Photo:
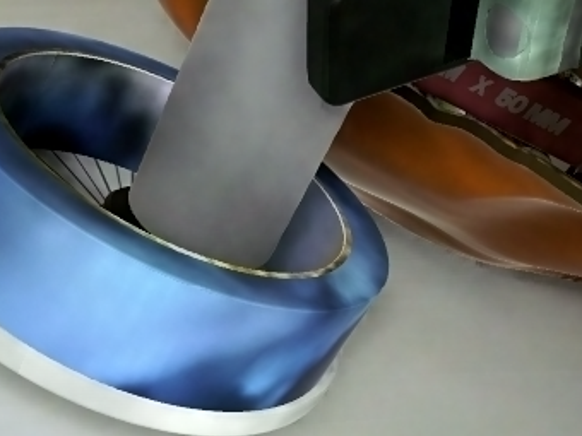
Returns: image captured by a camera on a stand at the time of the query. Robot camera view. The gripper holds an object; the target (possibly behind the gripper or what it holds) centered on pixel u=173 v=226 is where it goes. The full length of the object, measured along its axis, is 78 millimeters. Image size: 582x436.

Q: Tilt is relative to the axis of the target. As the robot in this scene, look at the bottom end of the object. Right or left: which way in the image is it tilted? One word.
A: right
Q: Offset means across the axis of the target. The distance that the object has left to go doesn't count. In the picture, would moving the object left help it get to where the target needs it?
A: Yes
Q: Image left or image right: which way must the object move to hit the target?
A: Image left
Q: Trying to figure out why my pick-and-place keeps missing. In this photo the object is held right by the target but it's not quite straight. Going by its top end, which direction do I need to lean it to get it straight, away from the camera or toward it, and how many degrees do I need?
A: Away from the camera, 4°
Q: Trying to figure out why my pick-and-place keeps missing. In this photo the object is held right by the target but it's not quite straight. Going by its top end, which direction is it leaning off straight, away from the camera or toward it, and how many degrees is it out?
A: Toward the camera, 4°
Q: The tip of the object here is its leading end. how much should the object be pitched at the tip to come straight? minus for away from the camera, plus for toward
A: +4°
